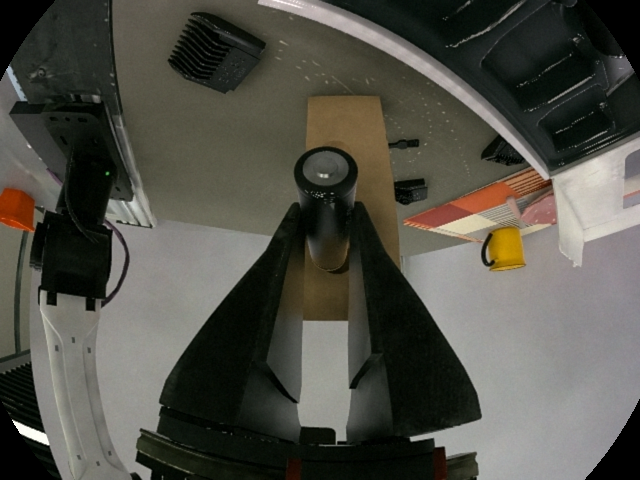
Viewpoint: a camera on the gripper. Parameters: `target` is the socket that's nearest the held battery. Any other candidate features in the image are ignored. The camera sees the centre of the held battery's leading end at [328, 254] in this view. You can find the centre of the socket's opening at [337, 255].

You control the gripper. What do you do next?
Tilt the held battery's back end 9 degrees down in the image, pivoting on its leading end. Move the held battery 4.3 mm right. Then slide it straight in.

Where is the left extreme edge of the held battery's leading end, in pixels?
[310, 254]

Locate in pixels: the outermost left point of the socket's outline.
[317, 255]

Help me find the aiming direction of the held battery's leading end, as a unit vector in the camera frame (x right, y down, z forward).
[0.04, 0.40, 0.91]

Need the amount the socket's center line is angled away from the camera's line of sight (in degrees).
11

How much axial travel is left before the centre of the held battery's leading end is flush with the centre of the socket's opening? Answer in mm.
Can't tell exactly when looking along the axis: roughly 0 to 7 mm. A look from the side would help.

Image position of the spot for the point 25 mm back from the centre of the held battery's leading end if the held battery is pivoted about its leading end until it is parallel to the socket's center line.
[326, 242]

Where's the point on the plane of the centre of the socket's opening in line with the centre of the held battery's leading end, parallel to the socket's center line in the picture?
[328, 255]

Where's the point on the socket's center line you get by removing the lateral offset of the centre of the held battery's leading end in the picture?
[337, 254]
